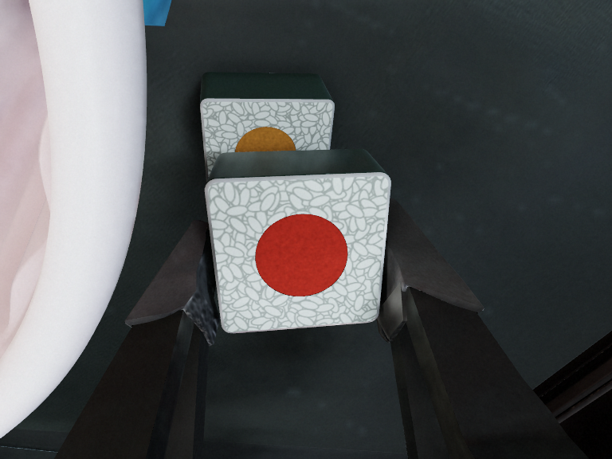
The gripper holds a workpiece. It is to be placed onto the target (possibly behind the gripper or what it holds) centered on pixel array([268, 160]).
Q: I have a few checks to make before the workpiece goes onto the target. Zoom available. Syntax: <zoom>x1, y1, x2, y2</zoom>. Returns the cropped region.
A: <zoom>140, 50, 420, 330</zoom>
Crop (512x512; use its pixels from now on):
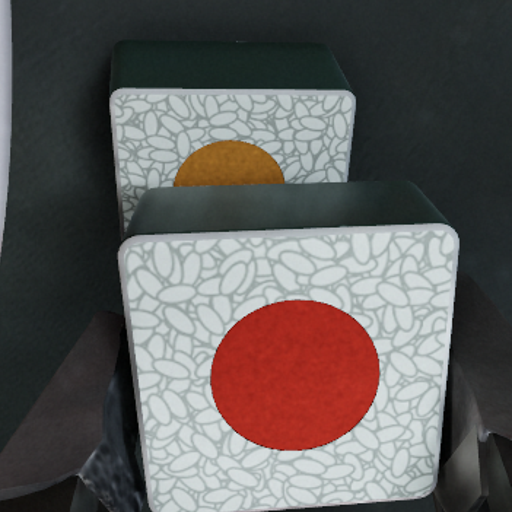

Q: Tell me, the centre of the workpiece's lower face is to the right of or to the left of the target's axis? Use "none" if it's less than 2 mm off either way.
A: right

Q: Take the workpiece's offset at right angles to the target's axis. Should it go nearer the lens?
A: Yes

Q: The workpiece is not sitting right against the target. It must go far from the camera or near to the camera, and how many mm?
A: Near to the camera, by 5.0 mm.

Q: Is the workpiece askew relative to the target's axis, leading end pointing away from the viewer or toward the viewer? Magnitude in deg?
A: away, 16°

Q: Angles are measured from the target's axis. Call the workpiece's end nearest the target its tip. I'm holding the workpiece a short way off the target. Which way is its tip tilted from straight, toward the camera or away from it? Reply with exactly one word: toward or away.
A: away

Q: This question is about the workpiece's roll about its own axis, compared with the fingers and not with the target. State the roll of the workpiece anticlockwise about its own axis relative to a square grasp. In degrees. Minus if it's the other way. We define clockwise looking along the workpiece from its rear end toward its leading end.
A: -1

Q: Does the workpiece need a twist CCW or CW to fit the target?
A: It needs a 3° twist CW.

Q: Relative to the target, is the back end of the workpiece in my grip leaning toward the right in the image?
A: No

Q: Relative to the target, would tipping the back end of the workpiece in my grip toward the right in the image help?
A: Yes
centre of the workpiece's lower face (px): (284, 311)
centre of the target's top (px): (234, 202)
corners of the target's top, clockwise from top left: (105, 89), (360, 90), (336, 292), (124, 300)
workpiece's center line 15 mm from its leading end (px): (290, 357)
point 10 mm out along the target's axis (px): (241, 235)
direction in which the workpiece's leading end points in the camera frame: [-0.07, -0.40, 0.91]
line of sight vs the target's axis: 30°
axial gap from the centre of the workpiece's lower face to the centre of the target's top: 2.39 cm
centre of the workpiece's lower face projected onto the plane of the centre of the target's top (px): (263, 223)
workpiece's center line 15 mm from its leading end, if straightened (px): (301, 383)
